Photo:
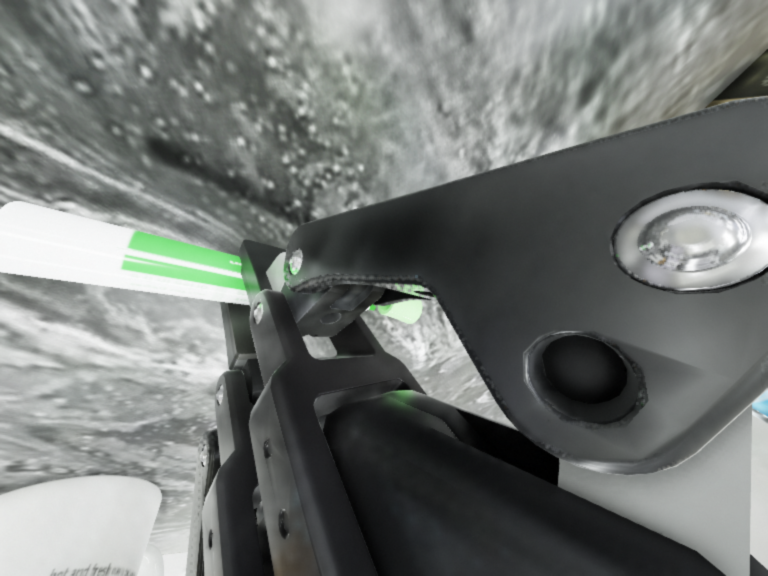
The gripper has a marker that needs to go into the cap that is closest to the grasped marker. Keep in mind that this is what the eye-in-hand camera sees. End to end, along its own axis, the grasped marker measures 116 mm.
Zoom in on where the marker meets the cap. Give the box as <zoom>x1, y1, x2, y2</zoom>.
<zoom>330, 270, 430, 370</zoom>
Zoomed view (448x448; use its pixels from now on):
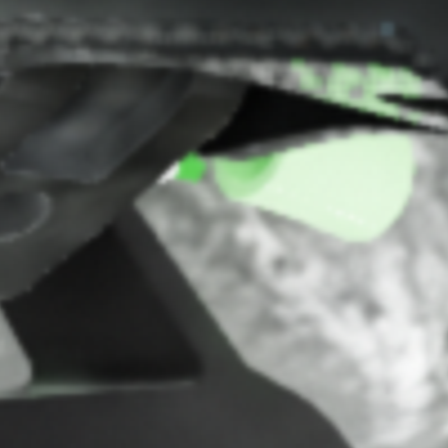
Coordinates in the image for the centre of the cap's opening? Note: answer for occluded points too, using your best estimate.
(250, 137)
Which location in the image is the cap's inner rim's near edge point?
(277, 145)
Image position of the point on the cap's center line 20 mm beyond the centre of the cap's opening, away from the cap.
(126, 93)
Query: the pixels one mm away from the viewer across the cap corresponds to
4.2
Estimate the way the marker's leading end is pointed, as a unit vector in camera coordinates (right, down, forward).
[0.70, 0.20, 0.69]
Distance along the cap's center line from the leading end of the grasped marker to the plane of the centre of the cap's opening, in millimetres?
8 mm
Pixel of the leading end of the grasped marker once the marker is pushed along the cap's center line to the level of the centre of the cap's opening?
(246, 182)
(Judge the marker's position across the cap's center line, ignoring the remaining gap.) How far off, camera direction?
2 mm too close to the camera.
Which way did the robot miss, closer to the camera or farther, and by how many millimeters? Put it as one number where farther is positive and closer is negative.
-2 mm
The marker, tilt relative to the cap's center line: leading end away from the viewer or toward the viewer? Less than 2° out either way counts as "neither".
away
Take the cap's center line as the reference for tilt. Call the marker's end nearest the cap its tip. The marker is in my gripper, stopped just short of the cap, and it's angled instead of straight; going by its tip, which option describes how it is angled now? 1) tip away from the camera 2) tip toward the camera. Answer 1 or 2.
1
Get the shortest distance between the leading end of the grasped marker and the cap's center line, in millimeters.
6
